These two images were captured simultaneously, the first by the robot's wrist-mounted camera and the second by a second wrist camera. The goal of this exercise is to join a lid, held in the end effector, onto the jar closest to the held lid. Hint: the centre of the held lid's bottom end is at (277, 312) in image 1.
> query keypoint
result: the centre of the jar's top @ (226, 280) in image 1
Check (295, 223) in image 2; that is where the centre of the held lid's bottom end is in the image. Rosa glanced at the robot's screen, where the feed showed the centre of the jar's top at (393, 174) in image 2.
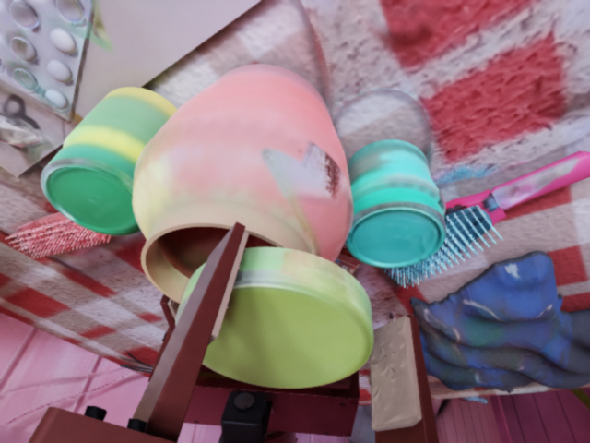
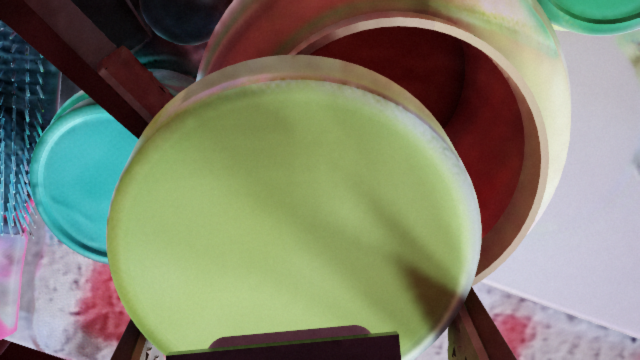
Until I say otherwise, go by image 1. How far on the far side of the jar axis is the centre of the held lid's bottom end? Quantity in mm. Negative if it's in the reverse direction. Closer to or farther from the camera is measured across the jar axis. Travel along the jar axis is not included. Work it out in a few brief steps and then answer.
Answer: Image 1: leading end at (277, 312), jar at (226, 280)
Image 2: leading end at (295, 223), jar at (393, 174)
Let g be the gap along the axis, d the offset away from image 1's camera, and s the offset to the right in image 1
s ≈ 26.0 mm
In image 1 it looks 8.8 mm out along the axis: 0.85 g + 0.52 d - 0.05 s = 8.8
In image 2 it looks 5.2 mm out along the axis: 0.35 g - 0.92 d + 0.16 s = 5.2
Solving: g = 10.2 mm, d = 2.8 mm
Final answer: +2.8
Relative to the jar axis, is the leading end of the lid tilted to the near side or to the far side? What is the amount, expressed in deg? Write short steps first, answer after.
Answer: If it were straight, the lid would be seen about 62° from end-on
It's seen about 56° from end-on
Its tail end leans 62 - 56 = 6° to the near side, so its leading end points to the far side
Final answer: Far side, 6 degrees
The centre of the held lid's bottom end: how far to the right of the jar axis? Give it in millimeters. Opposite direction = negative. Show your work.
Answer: Leading end at (277, 312), jar at (226, 280)
Gap along the axis ≈ 10.0 mm
Pushed straight on, it lands at (280, 293)
Its miss has a component of 55.5 px right
Scale that way ≈ 2.13 px/mm
Offset = 55.5 / 2.13 = 26.1 mm
Final answer: +26.1
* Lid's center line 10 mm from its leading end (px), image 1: (274, 331)
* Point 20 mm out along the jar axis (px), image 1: (215, 319)
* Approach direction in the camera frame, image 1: [0.09, -0.73, 0.68]
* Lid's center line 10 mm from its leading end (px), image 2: (296, 245)
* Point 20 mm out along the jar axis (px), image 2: (401, 205)
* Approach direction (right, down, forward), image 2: [0.01, -0.35, 0.94]
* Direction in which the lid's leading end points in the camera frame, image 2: [-0.05, -0.44, 0.90]
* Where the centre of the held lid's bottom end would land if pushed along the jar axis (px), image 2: (297, 207)
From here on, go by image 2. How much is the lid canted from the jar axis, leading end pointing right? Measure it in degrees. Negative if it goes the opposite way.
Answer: -3
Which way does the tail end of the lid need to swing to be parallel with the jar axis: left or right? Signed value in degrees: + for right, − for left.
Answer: -3
